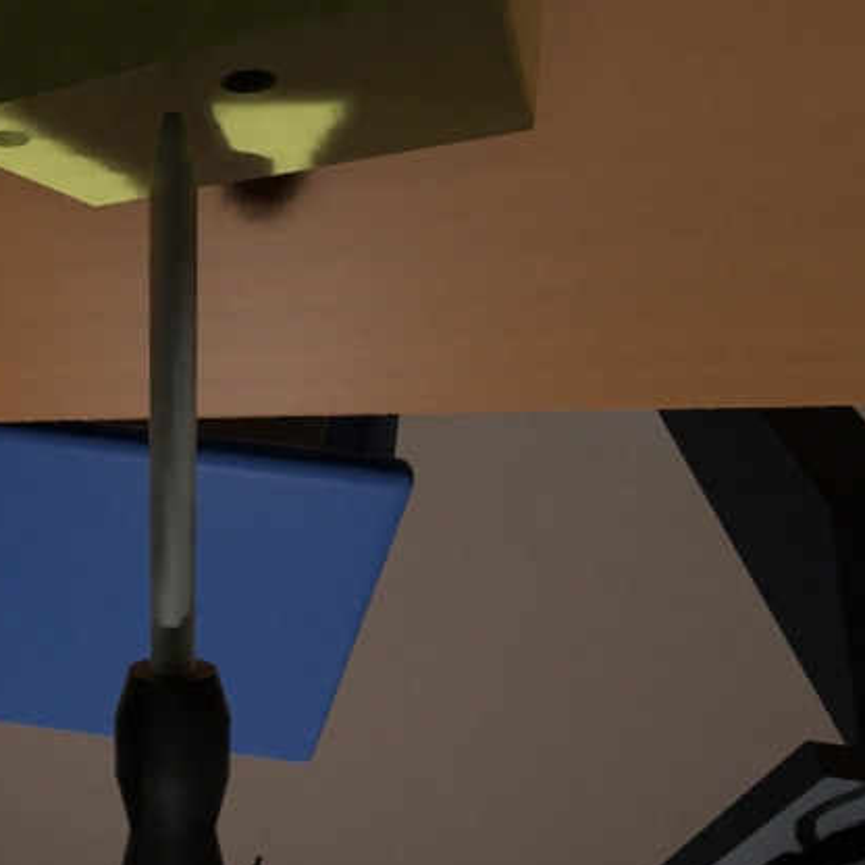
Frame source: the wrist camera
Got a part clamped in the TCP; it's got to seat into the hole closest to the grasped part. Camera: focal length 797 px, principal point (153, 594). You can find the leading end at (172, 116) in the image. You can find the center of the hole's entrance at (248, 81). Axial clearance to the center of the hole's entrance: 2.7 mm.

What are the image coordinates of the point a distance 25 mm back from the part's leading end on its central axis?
(172, 381)
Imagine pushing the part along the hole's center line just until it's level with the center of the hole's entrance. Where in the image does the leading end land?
(172, 85)
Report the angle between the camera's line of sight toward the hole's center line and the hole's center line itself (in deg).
70
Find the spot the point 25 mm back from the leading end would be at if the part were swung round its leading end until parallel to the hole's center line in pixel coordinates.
(176, 381)
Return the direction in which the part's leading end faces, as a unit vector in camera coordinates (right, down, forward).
[0.00, -0.98, -0.20]
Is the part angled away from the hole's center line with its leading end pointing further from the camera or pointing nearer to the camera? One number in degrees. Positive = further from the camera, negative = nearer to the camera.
1
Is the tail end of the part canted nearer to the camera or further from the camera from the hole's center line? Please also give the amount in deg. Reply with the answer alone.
1° nearer
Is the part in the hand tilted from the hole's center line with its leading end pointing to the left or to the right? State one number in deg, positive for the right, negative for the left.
1
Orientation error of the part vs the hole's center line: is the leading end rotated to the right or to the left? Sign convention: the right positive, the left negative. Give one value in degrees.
1
